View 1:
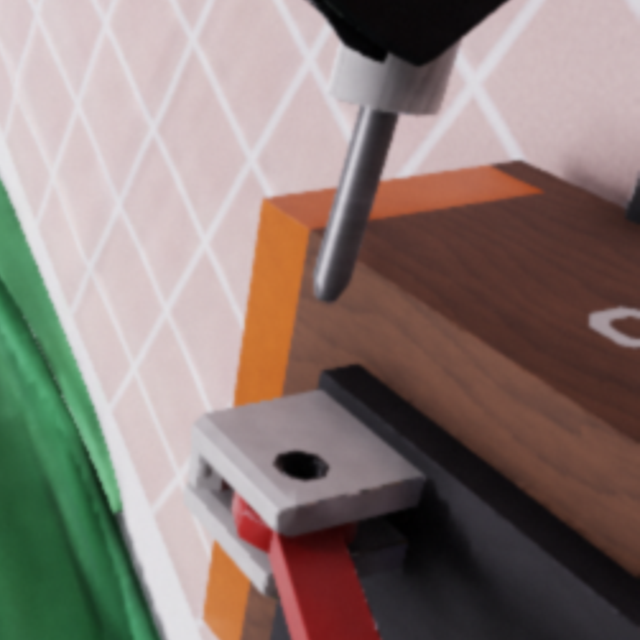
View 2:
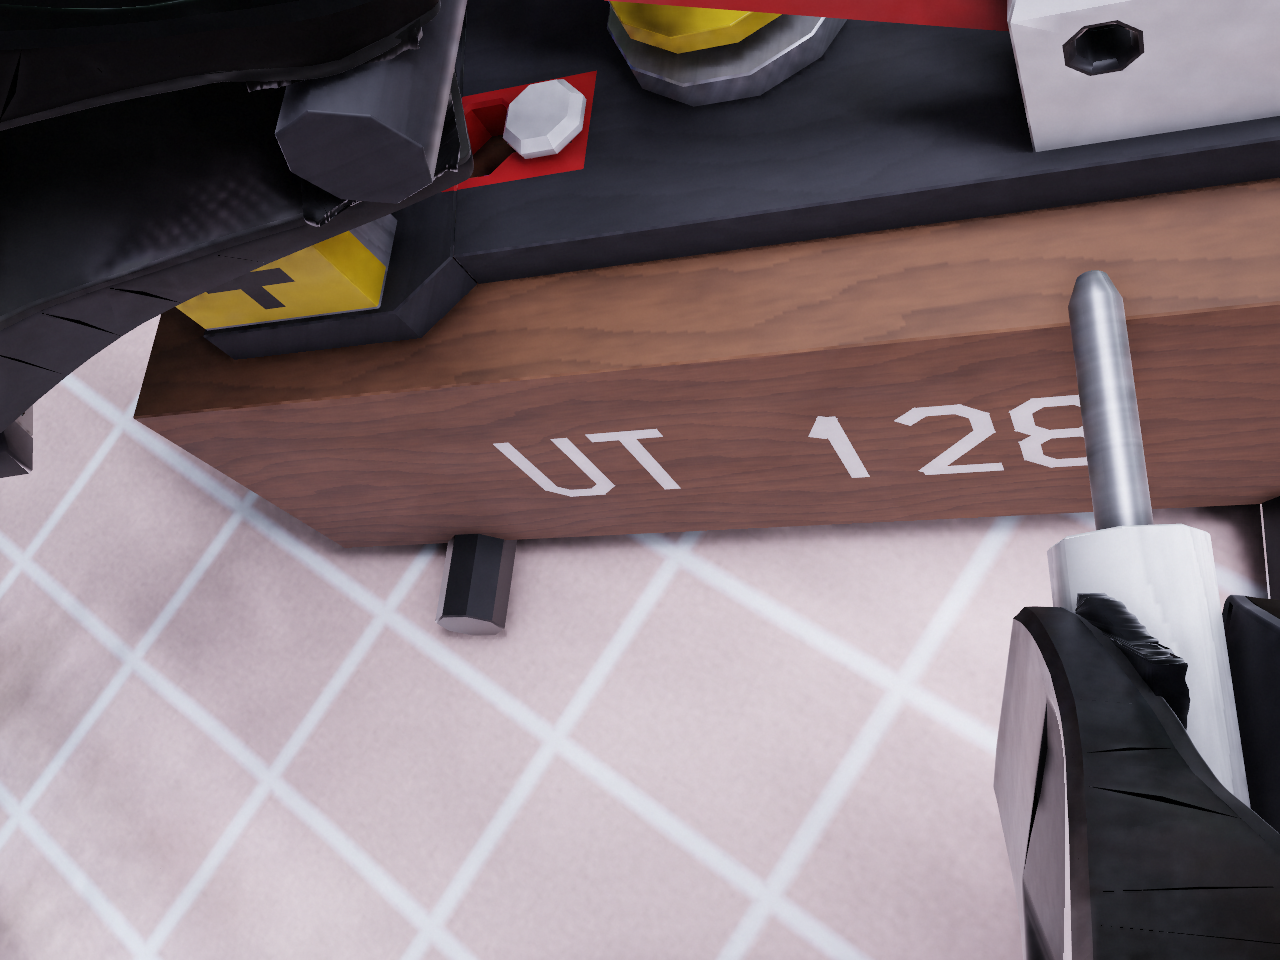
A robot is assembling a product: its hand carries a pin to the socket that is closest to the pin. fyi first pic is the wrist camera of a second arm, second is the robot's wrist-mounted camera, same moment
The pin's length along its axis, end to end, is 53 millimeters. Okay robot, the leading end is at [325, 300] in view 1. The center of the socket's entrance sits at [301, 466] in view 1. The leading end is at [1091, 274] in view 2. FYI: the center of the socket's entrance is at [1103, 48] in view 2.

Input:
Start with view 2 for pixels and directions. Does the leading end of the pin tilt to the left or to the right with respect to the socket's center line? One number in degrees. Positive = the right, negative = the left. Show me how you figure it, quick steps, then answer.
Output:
Leading end at [1091, 274]
30 mm back along its center line: [1131, 581]
If it were straight, that would be at [1102, 569]
The difference has a component of 28.8 px to the right
At about 11.95 px/mm, that's 28.8 / 11.95 = 2.4 mm
Its rear end leans asin(2.4 / 30) = 5° that way, so its leading end points to the left
Answer: -5
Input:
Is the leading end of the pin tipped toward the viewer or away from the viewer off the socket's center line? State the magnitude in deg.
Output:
Toward, 10 degrees
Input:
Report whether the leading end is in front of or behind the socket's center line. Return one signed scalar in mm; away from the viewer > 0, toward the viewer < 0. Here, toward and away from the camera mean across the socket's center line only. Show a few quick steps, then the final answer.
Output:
View 2: leading end at [1091, 274], socket at [1103, 48]
View 1: leading end at [325, 300], socket at [301, 466]
Let g be the gap along the axis, d the offset away from view 2's camera, and s the offset to the right in view 2
s ≈ -2.0 mm
In view 2 it looks 20.6 mm out along the axis: 0.76 g + 0.65 d + 0.01 s = 20.6
In view 1 it looks -1.0 mm across the axis (right is positive): 0.81 d - 0.58 s = -1.0
Solving: g = 29.4 mm, d = -2.7 mm
Answer: -2.7
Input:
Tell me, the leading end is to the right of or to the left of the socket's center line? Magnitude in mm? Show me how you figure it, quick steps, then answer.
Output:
Leading end at [1091, 274], socket at [1103, 48]
Gap along the axis ≈ 29.2 mm
Pushed straight in, it lands at [1082, 34]
Its miss has a component of 20.3 px to the left
Scale that way ≈ 10.14 px/mm
Offset = 20.3 / 10.14 = 2.0 mm
Answer: Left, 2.0 mm
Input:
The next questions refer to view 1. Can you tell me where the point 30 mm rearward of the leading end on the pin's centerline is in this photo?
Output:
[390, 72]
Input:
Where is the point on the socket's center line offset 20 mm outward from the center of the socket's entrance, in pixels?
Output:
[323, 350]
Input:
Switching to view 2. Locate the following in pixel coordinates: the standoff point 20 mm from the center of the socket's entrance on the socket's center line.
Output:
[1110, 207]
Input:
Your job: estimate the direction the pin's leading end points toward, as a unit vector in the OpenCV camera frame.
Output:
[-0.03, -0.97, 0.25]
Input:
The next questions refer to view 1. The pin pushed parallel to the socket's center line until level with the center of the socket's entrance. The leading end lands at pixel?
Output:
[292, 476]
